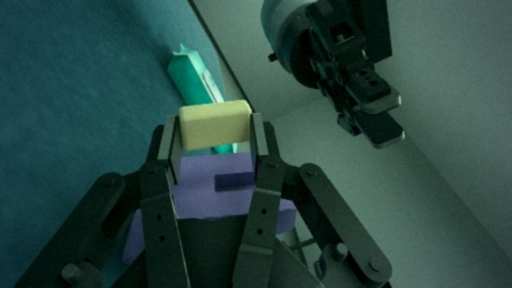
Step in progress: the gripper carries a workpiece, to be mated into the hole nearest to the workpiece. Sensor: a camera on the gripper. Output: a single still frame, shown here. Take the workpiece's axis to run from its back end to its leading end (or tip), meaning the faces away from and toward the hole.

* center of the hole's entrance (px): x=244, y=180
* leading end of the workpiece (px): x=216, y=141
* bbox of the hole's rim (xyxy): [212, 169, 276, 192]
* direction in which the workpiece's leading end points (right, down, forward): [-0.02, 0.82, 0.57]
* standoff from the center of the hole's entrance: 0.0362 m
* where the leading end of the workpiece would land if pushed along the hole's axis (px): x=220, y=180

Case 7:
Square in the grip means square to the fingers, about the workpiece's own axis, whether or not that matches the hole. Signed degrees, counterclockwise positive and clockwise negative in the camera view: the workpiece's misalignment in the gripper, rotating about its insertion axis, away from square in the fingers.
11°

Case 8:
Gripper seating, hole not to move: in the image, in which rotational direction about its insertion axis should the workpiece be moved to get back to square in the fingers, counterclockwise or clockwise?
Clockwise

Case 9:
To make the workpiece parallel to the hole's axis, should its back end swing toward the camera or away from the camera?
toward

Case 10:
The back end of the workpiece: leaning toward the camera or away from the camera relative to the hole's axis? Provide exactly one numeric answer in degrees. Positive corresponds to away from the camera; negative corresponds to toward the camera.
2

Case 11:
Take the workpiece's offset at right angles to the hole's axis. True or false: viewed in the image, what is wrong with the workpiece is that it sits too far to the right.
False

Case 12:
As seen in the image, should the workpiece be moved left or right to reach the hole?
Right

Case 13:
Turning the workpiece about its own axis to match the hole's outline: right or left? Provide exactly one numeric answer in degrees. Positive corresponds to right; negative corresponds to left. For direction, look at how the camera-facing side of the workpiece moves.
-10

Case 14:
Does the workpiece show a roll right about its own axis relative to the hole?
yes
